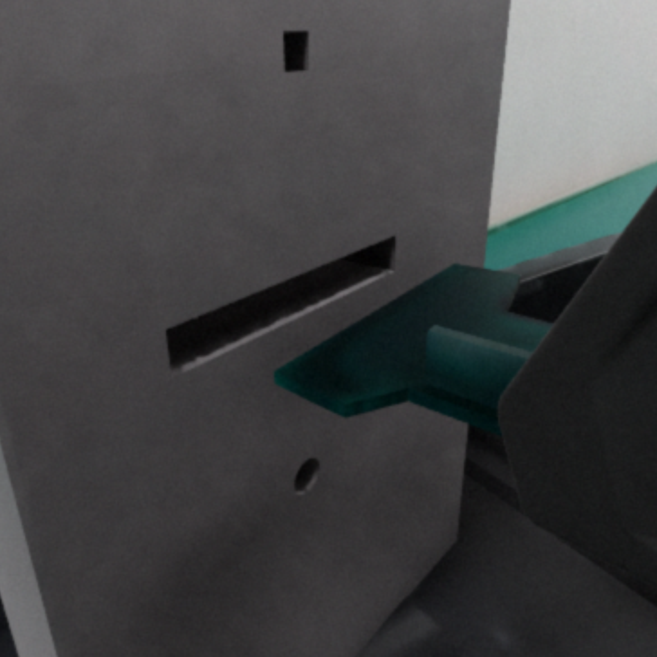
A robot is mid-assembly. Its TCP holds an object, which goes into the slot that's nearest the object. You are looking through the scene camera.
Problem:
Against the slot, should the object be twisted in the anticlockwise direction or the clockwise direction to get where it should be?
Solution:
clockwise

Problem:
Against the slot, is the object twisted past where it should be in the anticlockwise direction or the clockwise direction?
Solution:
anticlockwise

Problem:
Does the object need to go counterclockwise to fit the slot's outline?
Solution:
No

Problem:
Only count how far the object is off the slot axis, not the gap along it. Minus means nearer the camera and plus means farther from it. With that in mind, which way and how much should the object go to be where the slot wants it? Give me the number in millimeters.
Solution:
-8 mm

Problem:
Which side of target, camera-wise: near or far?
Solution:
Far.
